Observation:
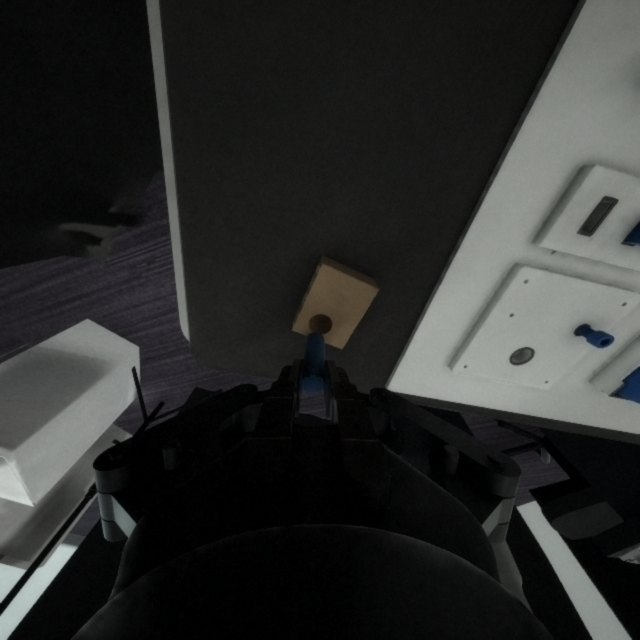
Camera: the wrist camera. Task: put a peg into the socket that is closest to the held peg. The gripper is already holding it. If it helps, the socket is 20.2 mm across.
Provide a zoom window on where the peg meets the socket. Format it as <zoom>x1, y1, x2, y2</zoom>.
<zoom>260, 290, 370, 400</zoom>
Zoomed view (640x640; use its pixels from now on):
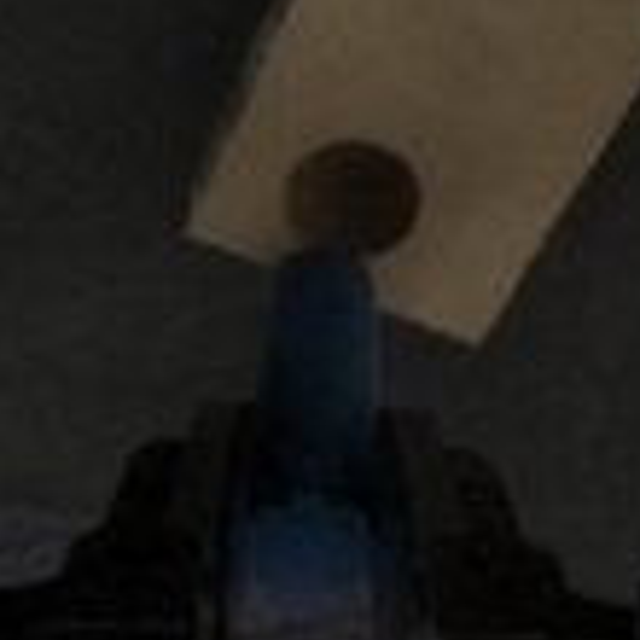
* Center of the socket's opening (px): [351, 201]
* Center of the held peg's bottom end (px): [321, 289]
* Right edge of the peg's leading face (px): [375, 291]
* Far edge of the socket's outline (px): [348, 259]
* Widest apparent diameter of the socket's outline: 139 px
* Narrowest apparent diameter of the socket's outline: 119 px
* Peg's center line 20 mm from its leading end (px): [316, 378]
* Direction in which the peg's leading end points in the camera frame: [0.01, -0.52, 0.86]
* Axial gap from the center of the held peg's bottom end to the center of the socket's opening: 4.9 mm
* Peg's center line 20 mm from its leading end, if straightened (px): [315, 375]
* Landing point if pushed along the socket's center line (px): [322, 270]
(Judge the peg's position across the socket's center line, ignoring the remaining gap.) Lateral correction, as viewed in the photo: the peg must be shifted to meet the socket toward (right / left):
Right
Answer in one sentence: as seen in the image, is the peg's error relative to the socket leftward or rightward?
Its error is leftward.
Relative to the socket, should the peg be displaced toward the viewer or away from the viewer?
Toward the viewer
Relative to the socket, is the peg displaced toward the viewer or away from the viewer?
Away from the viewer
